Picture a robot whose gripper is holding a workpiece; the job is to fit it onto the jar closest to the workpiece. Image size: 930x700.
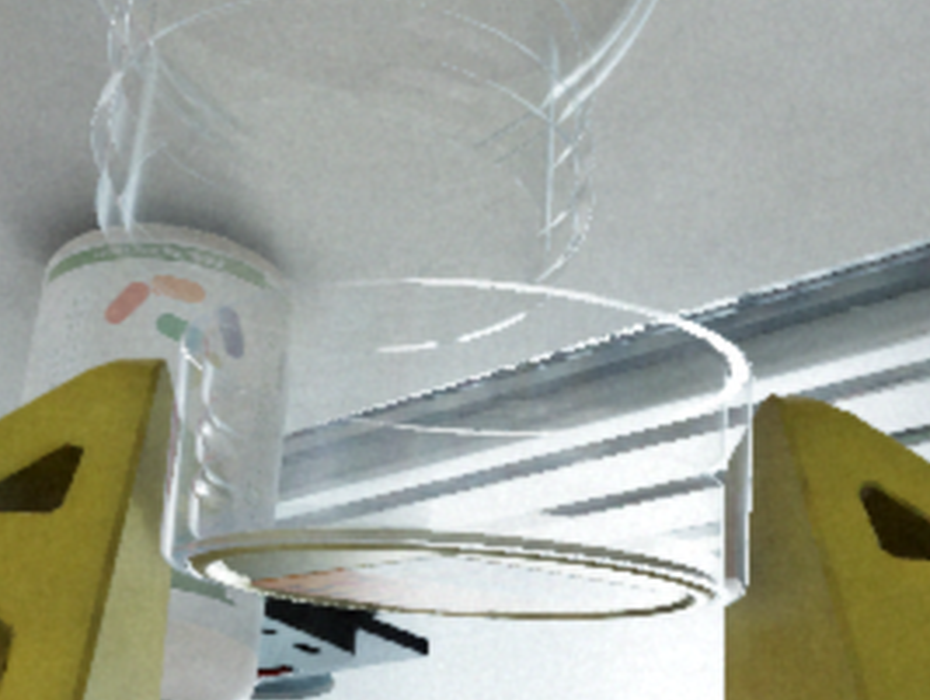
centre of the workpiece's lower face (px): (463, 369)
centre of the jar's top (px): (336, 243)
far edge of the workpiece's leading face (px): (447, 432)
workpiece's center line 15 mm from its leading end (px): (450, 586)
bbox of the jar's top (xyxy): [95, 98, 575, 353]
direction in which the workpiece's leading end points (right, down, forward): [0.07, -0.97, 0.22]
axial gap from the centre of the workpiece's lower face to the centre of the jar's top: 7.9 mm
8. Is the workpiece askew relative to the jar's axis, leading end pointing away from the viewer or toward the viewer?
toward
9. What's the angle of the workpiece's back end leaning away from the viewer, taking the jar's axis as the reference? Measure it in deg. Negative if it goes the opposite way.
11.0
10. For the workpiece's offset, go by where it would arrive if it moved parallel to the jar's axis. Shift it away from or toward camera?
Toward
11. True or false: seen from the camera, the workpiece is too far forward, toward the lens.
False
